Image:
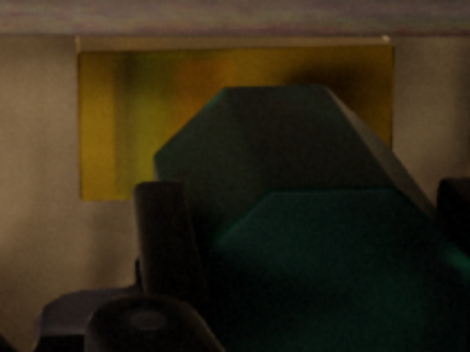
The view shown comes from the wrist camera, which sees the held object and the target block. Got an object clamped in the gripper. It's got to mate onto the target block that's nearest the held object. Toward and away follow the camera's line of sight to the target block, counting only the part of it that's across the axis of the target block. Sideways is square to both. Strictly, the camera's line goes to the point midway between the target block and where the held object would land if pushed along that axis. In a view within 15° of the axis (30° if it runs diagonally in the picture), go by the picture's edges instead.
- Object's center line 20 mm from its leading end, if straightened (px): [294, 242]
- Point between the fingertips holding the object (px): [304, 239]
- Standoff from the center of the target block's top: 34.7 mm
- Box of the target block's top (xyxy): [76, 44, 396, 203]
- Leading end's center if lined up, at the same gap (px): [268, 183]
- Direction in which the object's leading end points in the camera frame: [-0.03, -0.24, 0.97]
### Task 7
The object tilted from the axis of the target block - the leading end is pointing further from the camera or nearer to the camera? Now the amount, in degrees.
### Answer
Nearer, 4 deg
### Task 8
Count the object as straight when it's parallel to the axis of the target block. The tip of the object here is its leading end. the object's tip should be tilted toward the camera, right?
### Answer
no
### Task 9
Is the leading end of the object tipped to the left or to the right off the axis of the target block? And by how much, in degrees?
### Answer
Right, 2 deg
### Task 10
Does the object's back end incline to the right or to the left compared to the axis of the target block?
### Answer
Left
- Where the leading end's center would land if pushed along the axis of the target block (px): [238, 135]
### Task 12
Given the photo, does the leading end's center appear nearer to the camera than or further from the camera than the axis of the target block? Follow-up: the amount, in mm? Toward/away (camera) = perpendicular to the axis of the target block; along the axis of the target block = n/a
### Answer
Further, 2.0 mm
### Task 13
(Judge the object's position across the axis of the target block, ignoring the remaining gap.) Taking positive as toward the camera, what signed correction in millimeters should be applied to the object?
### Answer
+2.0 mm
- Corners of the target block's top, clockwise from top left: [76, 50], [396, 44], [392, 195], [79, 203]
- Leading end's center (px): [270, 196]
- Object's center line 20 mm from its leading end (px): [293, 253]
